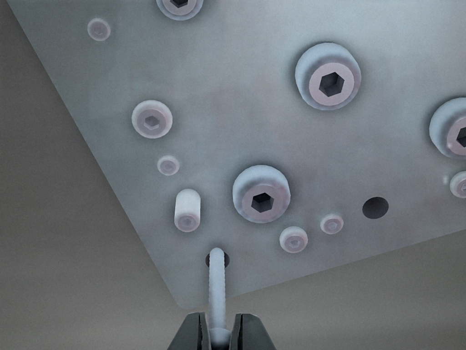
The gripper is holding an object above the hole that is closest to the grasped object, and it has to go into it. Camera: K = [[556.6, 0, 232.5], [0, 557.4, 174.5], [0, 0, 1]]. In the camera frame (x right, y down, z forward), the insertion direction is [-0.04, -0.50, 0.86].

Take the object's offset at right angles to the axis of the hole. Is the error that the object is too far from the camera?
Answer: No

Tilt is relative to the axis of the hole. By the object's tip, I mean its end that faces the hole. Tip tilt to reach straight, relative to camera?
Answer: 10° toward the camera.

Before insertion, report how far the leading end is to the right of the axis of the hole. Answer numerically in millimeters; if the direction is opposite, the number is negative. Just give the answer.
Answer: -0.1

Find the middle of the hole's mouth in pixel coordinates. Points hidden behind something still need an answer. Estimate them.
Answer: [217, 260]

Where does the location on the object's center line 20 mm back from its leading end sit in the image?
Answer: [217, 300]

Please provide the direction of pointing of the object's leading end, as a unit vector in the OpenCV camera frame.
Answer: [-0.03, -0.35, 0.94]

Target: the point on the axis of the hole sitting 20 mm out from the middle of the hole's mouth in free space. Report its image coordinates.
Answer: [218, 320]

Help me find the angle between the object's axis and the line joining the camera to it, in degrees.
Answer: 28°

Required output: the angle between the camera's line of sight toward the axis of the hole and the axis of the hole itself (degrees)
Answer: 39°
